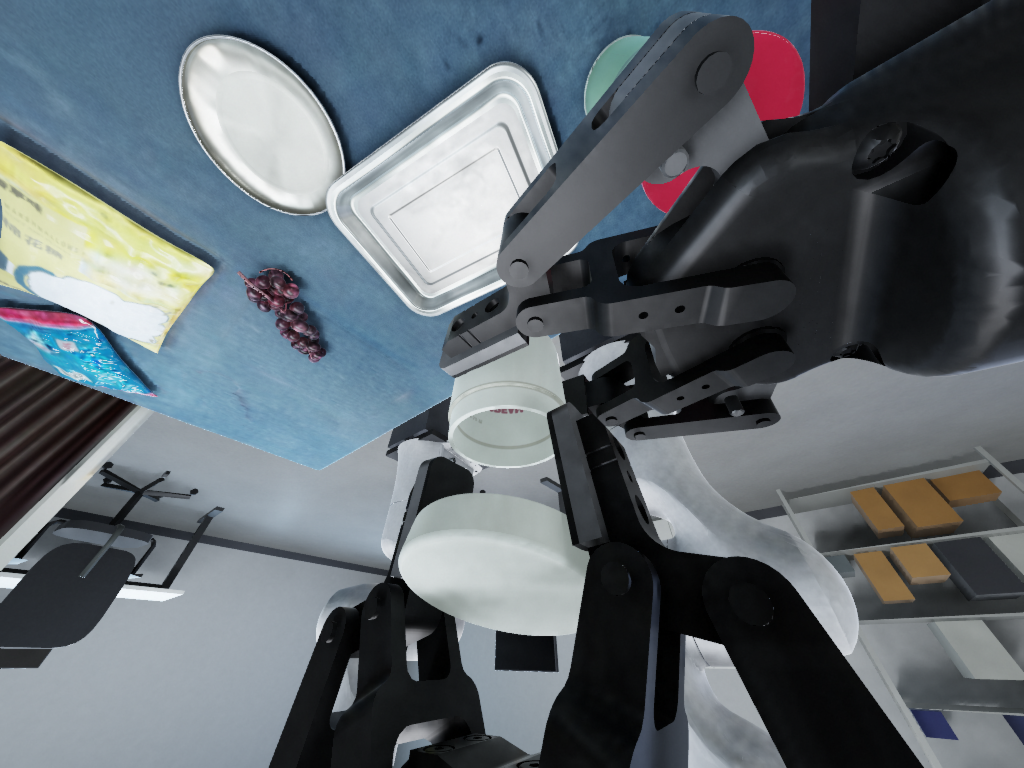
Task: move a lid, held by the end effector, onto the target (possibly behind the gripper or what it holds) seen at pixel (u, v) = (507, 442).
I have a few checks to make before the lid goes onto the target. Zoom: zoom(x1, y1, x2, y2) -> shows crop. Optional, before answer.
zoom(280, 330, 690, 740)
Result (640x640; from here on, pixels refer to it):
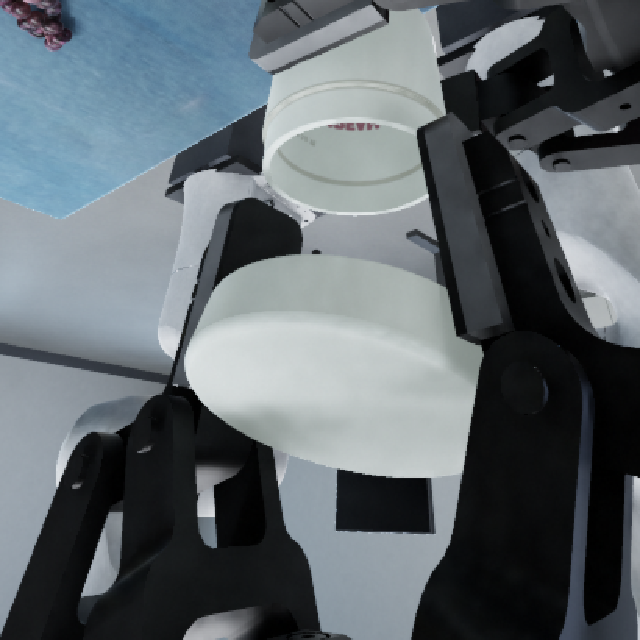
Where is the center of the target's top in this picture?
(355, 174)
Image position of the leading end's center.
(353, 347)
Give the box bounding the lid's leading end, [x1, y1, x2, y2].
[208, 253, 508, 415]
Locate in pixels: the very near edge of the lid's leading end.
(361, 257)
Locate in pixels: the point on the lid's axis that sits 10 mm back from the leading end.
(342, 410)
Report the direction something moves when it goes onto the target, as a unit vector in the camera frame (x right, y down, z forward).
[0.00, -0.75, 0.66]
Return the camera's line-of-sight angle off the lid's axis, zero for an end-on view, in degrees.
65°
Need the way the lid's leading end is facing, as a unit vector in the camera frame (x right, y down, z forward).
[0.16, -0.57, 0.80]
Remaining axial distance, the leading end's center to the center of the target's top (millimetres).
39.8 mm
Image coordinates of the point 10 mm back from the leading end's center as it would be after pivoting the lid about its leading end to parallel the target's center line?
(352, 415)
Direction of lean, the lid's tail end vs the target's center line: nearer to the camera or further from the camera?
nearer
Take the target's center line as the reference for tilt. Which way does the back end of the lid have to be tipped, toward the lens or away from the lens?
Away from the lens
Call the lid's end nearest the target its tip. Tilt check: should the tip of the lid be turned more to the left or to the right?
left
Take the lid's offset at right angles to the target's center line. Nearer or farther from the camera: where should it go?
farther
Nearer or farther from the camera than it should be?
nearer
